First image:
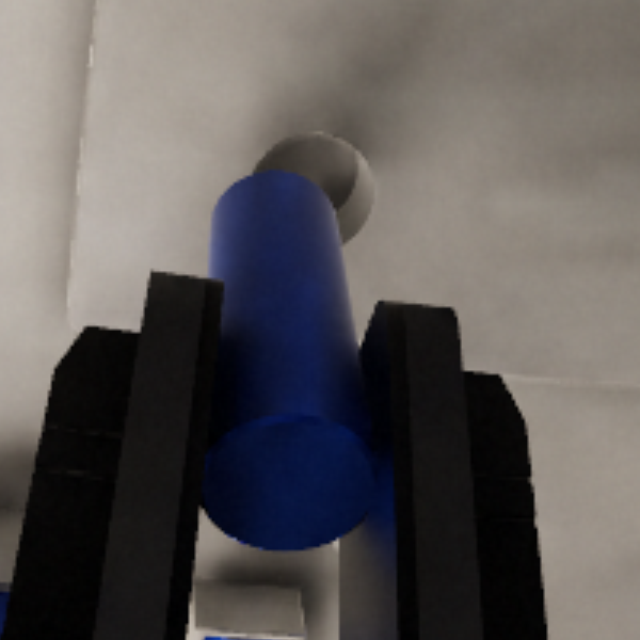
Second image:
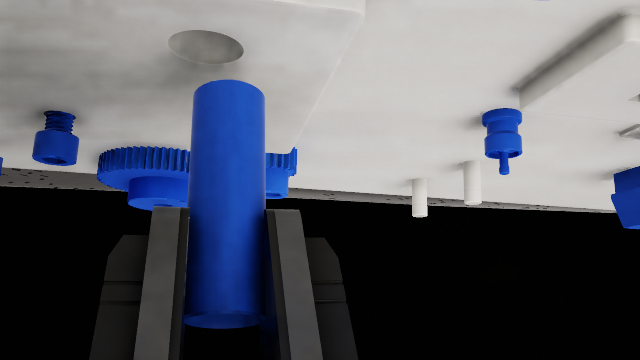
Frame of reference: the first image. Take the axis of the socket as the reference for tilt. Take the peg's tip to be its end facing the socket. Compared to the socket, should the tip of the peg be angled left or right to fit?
Left.
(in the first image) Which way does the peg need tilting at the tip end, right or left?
Left
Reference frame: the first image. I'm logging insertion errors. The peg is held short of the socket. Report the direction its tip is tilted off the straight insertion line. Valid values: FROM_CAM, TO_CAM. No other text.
TO_CAM
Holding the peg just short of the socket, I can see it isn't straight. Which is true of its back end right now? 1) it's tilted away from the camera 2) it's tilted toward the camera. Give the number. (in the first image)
1
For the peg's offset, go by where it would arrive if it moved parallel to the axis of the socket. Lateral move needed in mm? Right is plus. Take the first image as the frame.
6.1 mm
